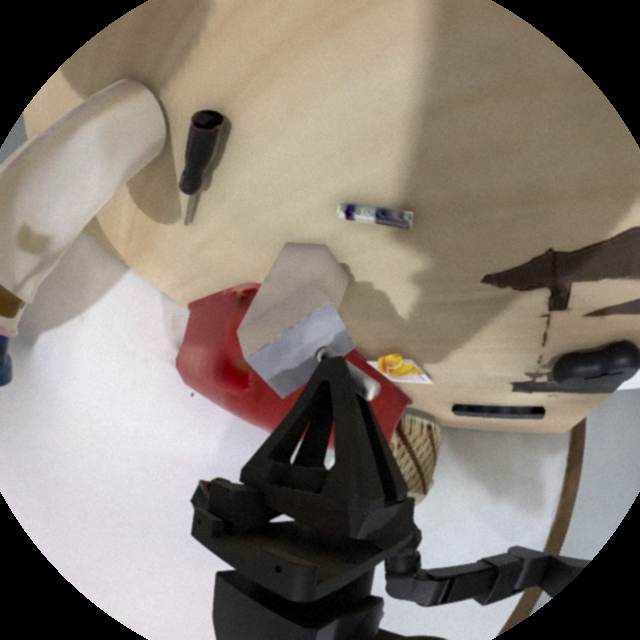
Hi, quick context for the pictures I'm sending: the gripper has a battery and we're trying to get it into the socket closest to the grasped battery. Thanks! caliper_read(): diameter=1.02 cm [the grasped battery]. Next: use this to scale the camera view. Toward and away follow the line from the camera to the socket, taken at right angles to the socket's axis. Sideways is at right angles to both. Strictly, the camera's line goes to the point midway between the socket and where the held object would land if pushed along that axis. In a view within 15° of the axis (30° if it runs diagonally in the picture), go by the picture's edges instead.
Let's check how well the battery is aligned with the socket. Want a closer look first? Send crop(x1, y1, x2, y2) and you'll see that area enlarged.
crop(280, 310, 380, 410)
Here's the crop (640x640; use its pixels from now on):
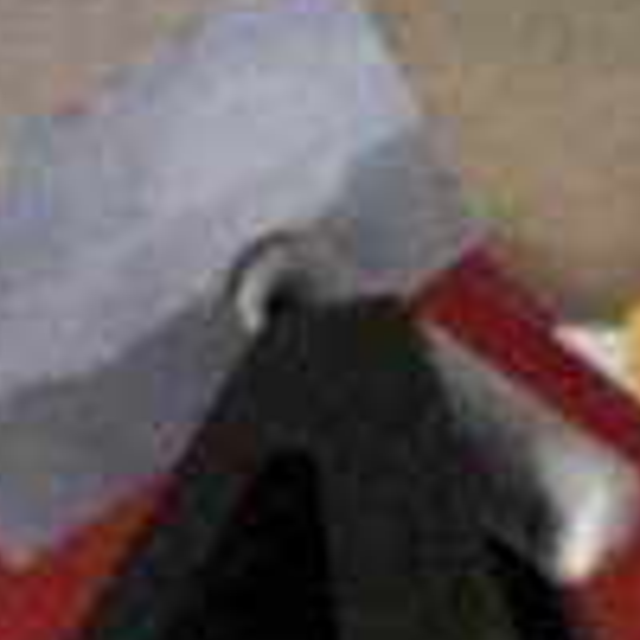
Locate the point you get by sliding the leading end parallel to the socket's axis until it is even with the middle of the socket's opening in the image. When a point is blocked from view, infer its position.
(274,278)
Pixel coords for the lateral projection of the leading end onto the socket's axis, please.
(276,284)
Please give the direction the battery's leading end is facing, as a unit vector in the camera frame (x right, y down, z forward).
[-0.55, -0.34, 0.76]
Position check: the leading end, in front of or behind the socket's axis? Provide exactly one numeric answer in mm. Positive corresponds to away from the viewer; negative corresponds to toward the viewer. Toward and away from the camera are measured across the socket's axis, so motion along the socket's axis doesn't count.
-0.4
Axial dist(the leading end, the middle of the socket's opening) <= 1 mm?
yes
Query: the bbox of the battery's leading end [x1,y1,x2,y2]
[230, 231, 320, 328]
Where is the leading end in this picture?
(276,280)
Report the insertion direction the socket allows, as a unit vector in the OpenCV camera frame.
[-0.41, -0.41, 0.82]
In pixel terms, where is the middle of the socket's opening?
(275,282)
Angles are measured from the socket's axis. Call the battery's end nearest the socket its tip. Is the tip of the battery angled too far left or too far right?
Too far left
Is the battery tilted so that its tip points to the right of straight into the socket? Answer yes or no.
no
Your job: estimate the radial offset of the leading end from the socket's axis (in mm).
0.5 mm
